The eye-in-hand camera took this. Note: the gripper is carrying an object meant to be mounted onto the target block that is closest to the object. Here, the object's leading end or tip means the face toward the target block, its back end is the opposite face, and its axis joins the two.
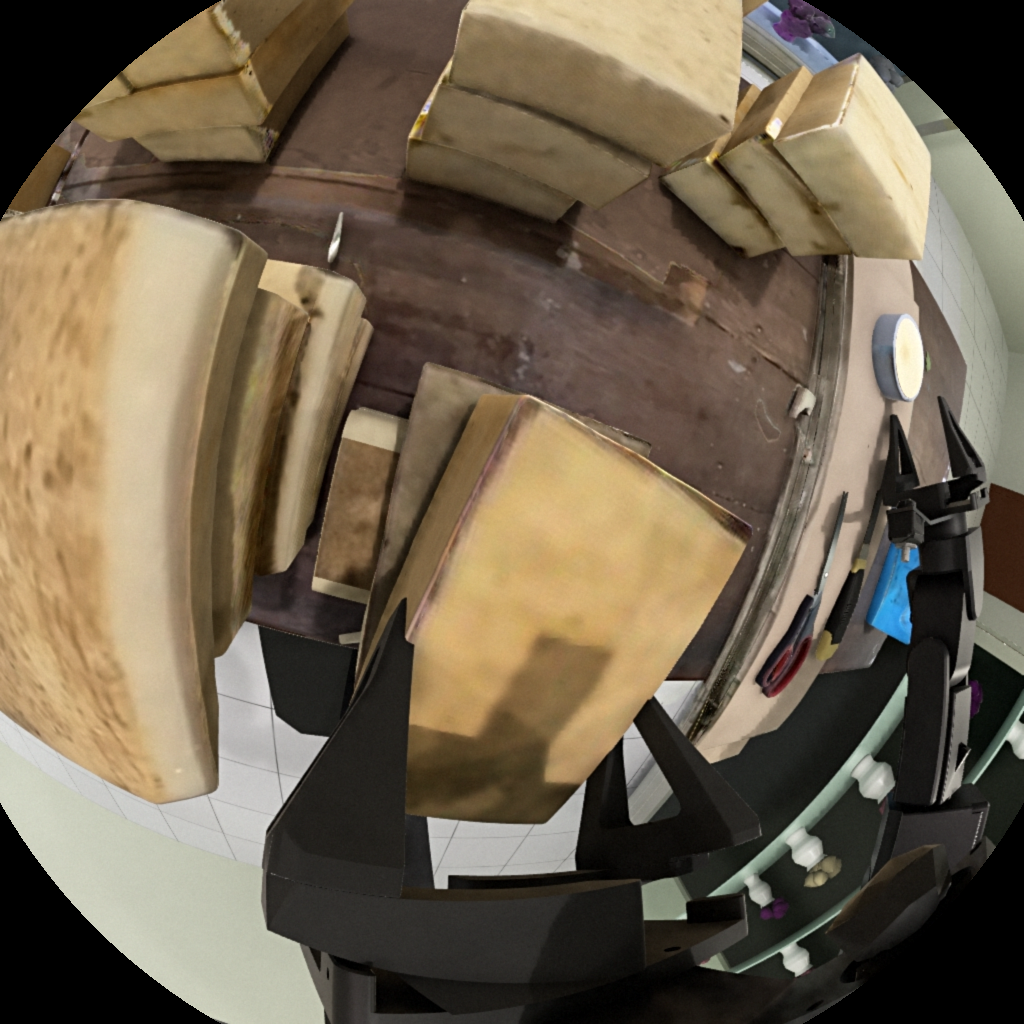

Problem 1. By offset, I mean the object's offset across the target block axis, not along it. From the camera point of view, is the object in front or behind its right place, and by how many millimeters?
Behind, 7 mm

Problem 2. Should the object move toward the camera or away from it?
toward

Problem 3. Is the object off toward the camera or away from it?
away

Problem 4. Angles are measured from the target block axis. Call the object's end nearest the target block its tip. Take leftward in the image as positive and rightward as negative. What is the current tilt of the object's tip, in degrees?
2.4°

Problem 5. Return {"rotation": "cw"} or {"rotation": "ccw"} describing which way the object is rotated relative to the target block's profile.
{"rotation": "cw"}

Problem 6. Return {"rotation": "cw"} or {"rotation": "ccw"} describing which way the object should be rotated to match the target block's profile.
{"rotation": "ccw"}

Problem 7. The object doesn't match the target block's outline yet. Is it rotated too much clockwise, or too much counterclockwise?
It's rotated too much clockwise.

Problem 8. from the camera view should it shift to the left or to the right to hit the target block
to the left

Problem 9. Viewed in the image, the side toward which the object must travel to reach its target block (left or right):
Left

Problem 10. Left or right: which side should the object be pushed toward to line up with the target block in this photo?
left
